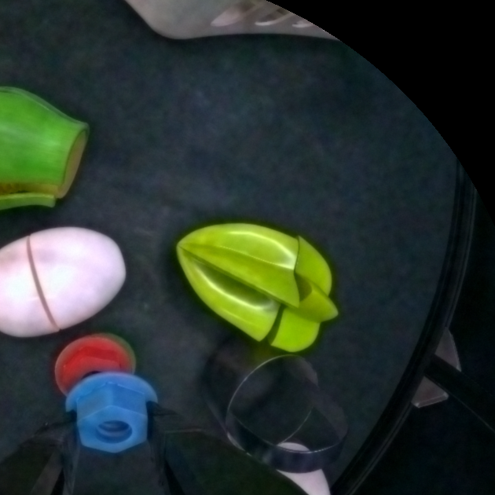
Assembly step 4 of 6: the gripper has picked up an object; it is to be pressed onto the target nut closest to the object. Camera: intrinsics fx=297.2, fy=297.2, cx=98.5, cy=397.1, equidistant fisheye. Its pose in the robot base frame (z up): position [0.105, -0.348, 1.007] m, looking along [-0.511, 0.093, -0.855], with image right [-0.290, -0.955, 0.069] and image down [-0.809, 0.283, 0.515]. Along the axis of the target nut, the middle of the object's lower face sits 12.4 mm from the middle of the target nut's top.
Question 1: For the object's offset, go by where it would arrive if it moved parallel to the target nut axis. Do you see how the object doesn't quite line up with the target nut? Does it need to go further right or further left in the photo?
It needs to go further left.

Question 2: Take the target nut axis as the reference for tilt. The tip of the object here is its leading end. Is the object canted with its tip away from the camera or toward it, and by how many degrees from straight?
Tip toward the camera, 14°

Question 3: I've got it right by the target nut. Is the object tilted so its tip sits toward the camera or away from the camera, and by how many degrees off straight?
Tip toward the camera, 14°

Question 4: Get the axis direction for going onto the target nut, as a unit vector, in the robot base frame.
[0.00, 0.00, -1.00]

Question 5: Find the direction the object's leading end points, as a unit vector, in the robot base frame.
[0.23, -0.12, -0.97]

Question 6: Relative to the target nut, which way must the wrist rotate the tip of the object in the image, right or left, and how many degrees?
Left, 5 degrees

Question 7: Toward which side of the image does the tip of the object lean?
Right

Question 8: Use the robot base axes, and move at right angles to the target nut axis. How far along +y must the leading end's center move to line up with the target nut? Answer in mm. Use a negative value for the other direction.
4.5

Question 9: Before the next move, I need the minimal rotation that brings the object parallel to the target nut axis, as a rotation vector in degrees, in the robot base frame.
[7, 13, 0]

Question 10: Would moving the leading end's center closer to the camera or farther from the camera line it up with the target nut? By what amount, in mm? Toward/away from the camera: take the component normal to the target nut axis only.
closer, 2.2 mm
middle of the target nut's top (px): (95, 385)
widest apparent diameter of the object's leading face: 92 px
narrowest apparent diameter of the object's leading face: 63 px
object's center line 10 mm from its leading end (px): (112, 425)
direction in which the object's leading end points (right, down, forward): [-0.02, -0.72, 0.70]
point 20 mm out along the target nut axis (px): (99, 413)
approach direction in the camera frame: [-0.07, -0.51, 0.85]
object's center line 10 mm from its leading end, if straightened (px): (114, 420)
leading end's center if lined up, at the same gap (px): (97, 401)
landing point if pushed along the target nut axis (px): (108, 388)
